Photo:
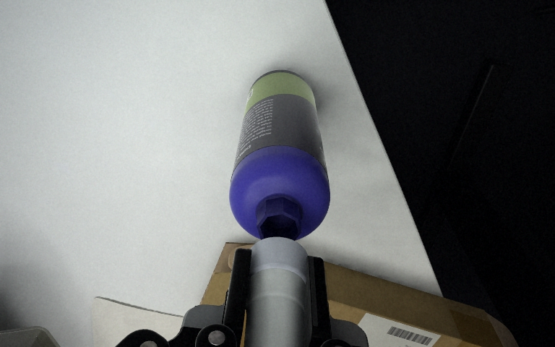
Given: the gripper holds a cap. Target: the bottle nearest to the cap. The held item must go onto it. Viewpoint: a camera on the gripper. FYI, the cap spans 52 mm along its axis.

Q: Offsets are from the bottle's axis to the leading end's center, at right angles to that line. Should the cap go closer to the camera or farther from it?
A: Closer
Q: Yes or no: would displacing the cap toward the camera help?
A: Yes
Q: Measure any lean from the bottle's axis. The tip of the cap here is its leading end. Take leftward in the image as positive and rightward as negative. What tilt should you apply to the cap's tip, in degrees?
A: 2°
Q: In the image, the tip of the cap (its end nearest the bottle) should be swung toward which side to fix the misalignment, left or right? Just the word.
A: left
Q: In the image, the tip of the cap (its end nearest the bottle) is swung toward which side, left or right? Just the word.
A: right
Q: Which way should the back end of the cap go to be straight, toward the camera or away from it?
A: Toward the camera, by 5°.
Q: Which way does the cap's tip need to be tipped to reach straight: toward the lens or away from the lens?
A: Away from the lens, by 5°.
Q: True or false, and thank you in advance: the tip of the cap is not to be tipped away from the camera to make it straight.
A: False
